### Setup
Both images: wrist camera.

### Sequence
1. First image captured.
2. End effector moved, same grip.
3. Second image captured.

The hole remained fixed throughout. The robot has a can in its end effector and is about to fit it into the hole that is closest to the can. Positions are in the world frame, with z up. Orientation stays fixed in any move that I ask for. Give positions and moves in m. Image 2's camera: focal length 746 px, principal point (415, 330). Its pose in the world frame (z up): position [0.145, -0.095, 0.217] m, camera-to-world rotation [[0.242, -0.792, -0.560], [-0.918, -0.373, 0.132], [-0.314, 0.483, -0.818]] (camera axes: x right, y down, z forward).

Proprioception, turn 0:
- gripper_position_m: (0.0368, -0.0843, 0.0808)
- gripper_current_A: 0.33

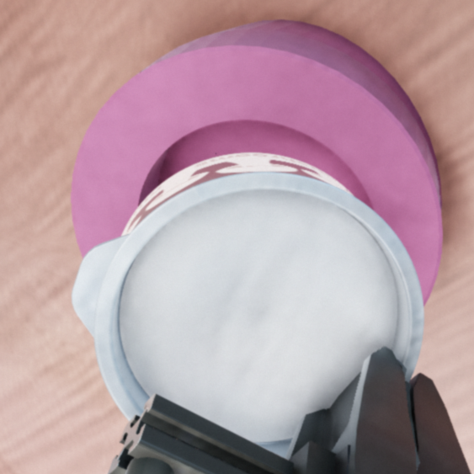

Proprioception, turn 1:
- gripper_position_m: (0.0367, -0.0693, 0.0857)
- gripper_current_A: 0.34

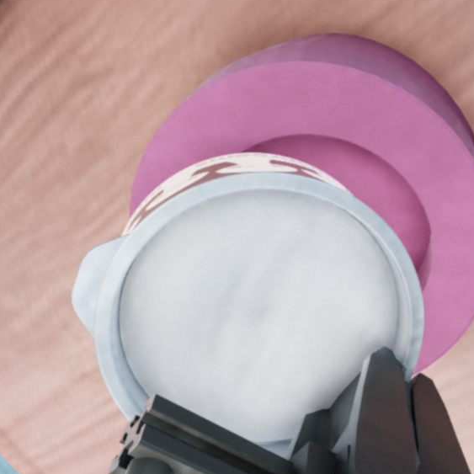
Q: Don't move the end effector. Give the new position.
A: (0.0367, -0.0693, 0.0857)

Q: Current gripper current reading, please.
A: 0.34 A
